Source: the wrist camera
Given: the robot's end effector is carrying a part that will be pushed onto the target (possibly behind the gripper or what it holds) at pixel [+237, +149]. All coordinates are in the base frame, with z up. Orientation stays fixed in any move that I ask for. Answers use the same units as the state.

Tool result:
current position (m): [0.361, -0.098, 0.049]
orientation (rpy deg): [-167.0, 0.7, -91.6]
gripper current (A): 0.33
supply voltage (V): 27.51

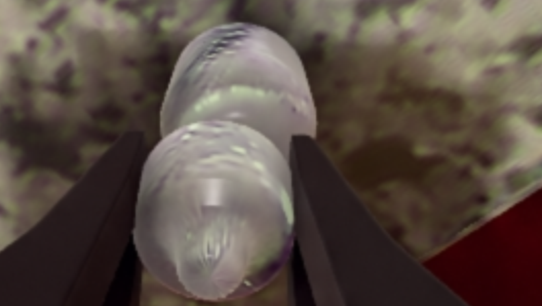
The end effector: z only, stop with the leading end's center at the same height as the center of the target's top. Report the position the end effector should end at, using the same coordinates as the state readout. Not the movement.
[0.361, -0.098, 0.028]
